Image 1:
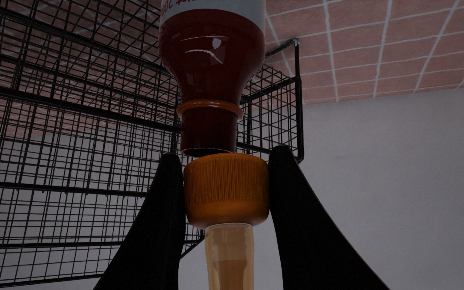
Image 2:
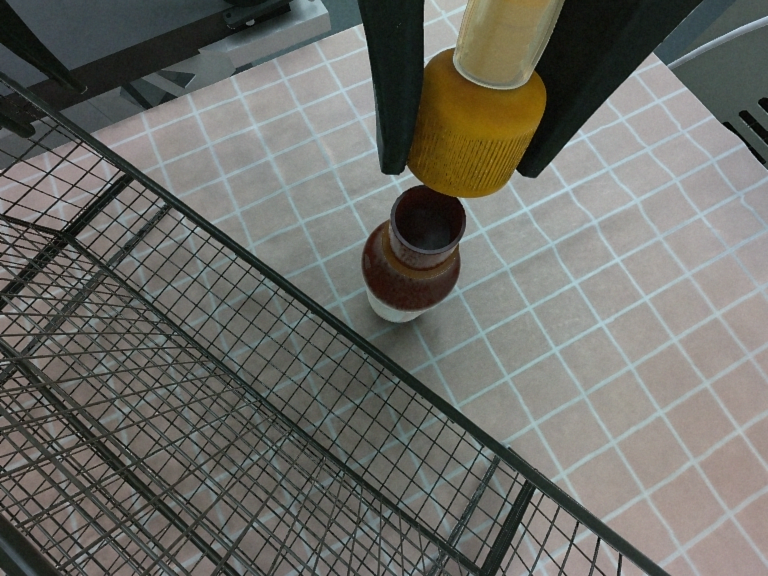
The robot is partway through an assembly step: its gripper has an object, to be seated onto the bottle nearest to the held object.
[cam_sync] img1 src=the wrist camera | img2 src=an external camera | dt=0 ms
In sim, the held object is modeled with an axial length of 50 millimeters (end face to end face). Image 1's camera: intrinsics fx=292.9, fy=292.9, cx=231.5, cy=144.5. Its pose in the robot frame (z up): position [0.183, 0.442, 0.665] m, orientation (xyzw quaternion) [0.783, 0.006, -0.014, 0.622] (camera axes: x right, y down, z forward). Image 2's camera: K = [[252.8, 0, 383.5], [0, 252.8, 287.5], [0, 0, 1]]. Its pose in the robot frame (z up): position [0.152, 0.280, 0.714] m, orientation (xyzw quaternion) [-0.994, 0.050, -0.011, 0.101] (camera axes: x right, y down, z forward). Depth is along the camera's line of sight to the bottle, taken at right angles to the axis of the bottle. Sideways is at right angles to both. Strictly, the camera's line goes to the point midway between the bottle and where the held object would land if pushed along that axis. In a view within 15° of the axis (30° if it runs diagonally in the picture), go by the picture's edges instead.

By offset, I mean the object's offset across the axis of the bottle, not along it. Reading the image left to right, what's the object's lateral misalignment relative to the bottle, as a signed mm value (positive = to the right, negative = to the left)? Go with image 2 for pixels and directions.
+1.1 mm
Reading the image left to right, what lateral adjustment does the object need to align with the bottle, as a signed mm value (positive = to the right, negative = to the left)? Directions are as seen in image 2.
-1.1 mm
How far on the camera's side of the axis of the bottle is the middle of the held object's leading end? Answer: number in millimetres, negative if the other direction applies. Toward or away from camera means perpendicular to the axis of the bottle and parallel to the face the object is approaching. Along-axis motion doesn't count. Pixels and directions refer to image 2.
-16.5
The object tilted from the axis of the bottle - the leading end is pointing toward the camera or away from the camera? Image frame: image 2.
toward
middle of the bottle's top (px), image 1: [207, 153]
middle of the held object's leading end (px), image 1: [226, 169]
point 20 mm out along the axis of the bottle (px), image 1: [205, 200]
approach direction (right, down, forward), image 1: [0.03, -0.97, 0.23]
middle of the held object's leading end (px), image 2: [457, 157]
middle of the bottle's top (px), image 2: [428, 218]
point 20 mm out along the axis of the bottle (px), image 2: [444, 178]
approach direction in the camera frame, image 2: [-0.01, 0.20, 0.98]
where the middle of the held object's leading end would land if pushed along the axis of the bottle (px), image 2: [449, 176]
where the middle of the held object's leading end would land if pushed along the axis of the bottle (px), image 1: [226, 147]
